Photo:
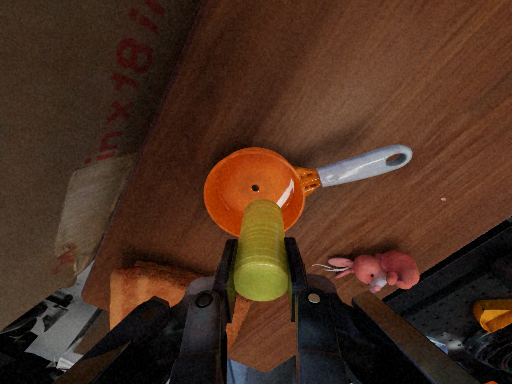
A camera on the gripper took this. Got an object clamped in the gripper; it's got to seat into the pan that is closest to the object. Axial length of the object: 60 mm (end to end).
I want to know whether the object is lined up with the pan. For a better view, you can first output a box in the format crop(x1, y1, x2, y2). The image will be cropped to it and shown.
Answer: crop(190, 120, 390, 320)
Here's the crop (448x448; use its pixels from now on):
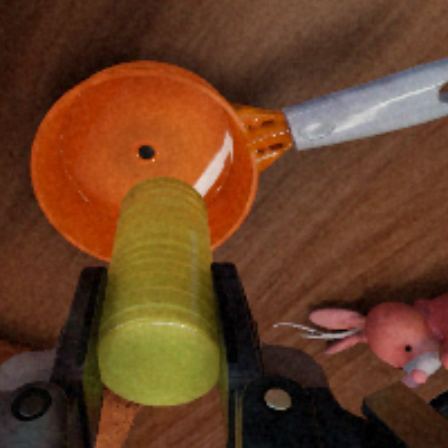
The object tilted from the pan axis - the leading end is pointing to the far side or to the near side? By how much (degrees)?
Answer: 1 degree to the near side
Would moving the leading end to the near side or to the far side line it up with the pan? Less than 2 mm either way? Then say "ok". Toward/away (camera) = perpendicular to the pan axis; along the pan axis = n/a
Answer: Far side
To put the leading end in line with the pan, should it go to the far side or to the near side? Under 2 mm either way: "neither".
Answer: Far side
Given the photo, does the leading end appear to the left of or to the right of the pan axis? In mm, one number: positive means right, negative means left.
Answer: 8.1
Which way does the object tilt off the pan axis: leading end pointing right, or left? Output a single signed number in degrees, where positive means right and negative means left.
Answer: 0
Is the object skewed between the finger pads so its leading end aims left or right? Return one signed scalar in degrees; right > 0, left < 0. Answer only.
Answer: 2
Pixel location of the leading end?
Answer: (163, 213)
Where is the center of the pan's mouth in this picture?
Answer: (143, 180)
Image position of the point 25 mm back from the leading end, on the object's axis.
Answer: (161, 263)
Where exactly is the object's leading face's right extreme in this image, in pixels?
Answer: (207, 216)
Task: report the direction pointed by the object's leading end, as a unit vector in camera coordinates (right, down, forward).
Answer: [0.05, -0.47, 0.88]
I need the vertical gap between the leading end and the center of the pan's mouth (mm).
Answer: 28.2
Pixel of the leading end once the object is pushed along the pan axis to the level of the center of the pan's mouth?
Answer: (164, 172)
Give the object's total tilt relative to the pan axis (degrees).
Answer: 1
